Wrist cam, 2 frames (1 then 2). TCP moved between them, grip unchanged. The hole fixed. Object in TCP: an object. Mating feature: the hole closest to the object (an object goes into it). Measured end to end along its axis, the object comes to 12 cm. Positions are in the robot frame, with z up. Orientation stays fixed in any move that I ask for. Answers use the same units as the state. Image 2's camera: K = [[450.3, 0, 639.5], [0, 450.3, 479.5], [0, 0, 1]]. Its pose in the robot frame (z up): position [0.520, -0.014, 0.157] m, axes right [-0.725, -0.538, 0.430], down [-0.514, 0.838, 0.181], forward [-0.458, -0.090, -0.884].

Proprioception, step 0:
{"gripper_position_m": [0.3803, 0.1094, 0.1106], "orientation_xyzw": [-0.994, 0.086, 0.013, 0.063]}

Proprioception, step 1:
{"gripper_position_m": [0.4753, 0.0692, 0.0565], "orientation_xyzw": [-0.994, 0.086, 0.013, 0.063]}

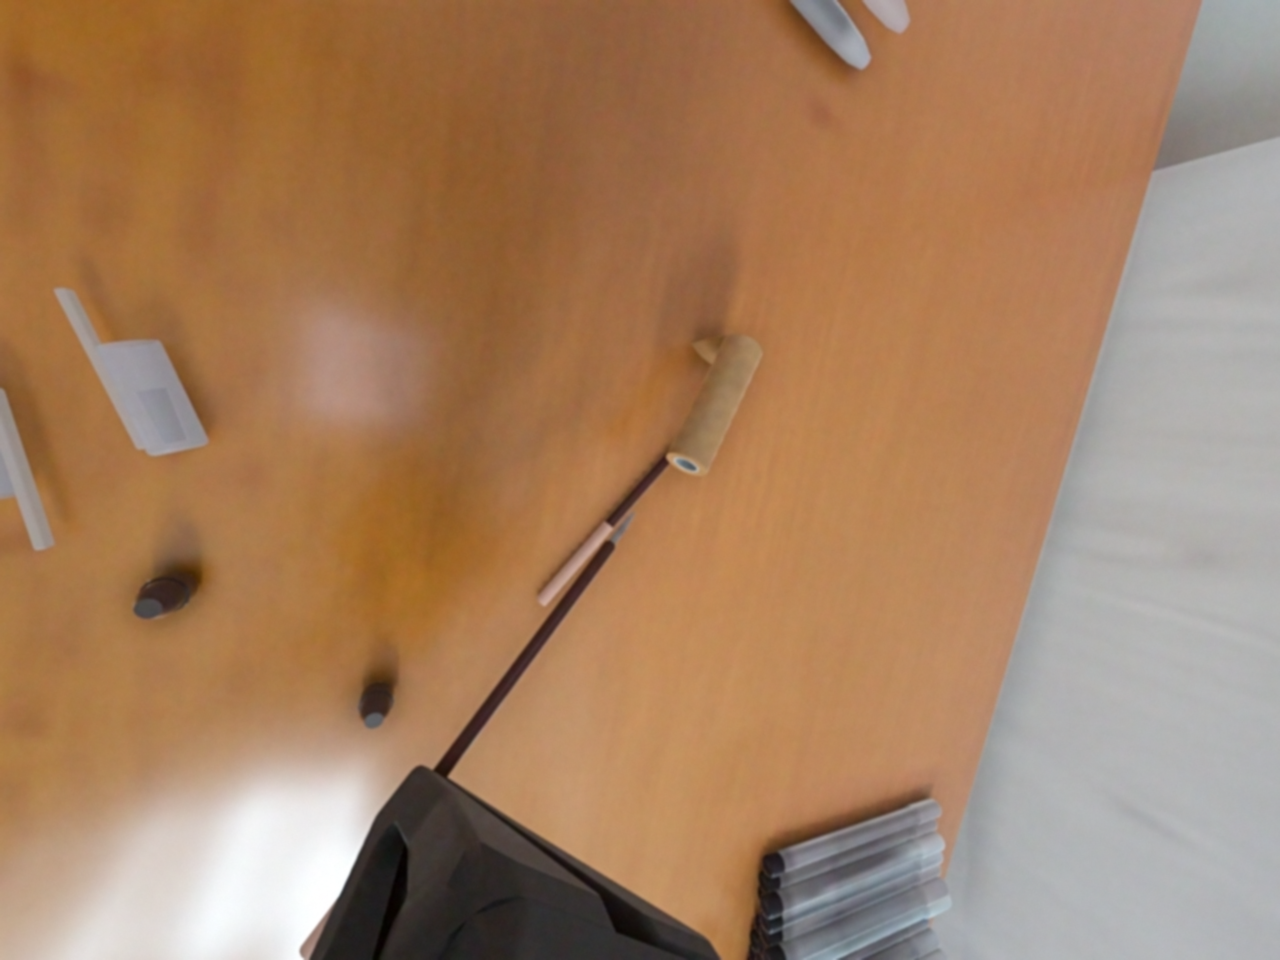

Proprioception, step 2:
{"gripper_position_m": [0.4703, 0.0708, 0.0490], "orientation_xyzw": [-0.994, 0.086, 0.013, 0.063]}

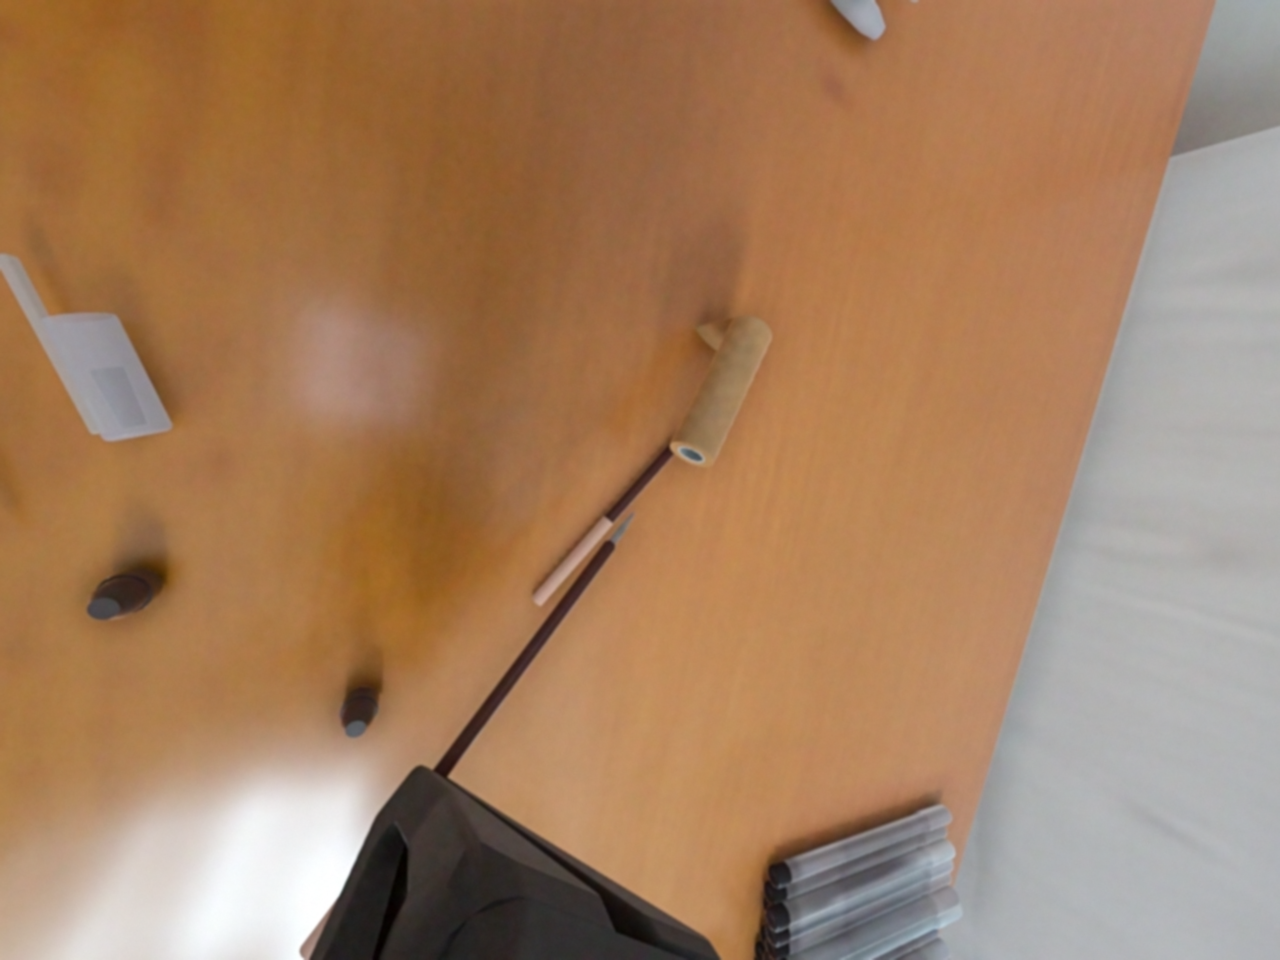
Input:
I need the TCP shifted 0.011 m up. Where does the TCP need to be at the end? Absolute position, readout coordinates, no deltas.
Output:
[0.4703, 0.0708, 0.0600]
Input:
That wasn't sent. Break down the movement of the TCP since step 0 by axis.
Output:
[0.0900, -0.0386, -0.0616]
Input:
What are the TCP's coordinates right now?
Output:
[0.4703, 0.0708, 0.0490]
